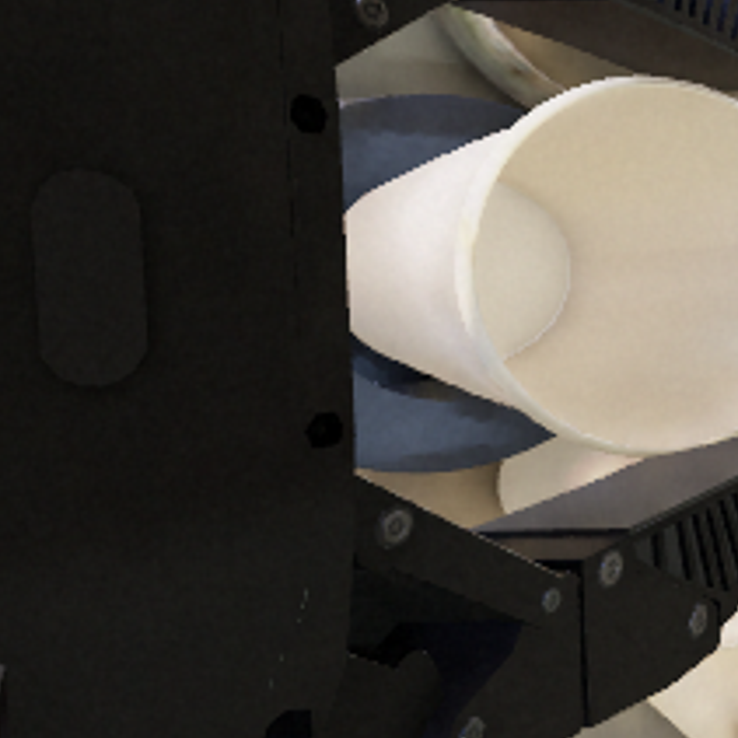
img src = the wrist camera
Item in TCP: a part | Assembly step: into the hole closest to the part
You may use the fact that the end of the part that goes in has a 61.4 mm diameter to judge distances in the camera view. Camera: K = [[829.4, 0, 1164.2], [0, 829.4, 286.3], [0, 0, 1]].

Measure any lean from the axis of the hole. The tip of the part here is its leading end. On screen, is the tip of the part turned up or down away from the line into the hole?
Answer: down
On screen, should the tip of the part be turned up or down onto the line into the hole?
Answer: up
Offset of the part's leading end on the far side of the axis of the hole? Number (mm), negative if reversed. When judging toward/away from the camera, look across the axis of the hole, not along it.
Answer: -5.0
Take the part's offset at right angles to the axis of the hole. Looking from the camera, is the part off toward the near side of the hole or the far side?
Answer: Near side
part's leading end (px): [455, 270]
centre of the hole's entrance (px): [468, 285]
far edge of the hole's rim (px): [590, 301]
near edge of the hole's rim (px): [312, 265]
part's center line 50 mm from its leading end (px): [558, 269]
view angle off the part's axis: 22.2°
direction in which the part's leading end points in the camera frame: [-0.89, 0.00, 0.46]
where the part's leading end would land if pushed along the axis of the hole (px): [449, 269]
